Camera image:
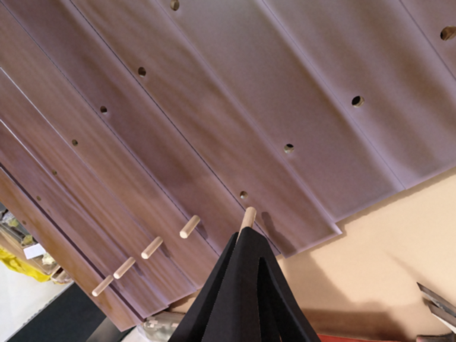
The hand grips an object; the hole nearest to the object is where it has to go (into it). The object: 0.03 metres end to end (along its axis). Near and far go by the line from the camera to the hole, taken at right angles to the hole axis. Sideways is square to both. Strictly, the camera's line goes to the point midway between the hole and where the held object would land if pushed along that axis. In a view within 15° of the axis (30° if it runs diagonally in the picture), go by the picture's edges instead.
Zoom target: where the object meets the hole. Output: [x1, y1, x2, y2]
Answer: [210, 170, 310, 270]
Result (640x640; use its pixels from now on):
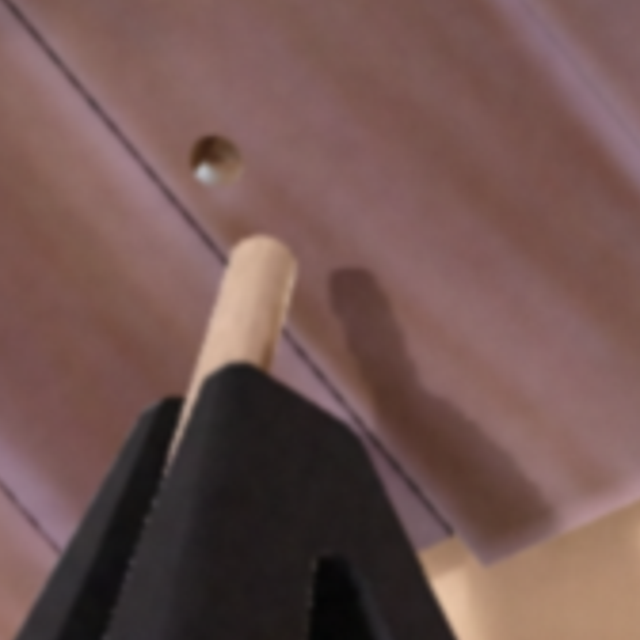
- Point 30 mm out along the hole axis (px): (121, 324)
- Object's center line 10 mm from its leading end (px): (243, 334)
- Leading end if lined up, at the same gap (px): (170, 240)
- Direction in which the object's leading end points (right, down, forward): [0.25, -0.49, 0.83]
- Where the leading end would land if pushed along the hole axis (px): (302, 175)
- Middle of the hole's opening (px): (216, 161)

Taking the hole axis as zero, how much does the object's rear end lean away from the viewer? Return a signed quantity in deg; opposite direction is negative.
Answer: 7

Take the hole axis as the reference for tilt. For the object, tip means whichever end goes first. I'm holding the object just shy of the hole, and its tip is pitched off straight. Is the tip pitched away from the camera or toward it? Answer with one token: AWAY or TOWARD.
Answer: TOWARD

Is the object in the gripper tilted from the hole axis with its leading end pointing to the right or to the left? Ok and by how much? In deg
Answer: Left, 6°

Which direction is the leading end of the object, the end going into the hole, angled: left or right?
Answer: left

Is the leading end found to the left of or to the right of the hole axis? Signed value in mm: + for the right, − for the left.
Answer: 7.9

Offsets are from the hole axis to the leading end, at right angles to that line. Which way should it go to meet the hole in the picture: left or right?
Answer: Left
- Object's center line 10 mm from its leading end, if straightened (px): (237, 318)
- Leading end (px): (264, 257)
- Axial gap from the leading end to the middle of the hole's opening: 16.0 mm
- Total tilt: 9°
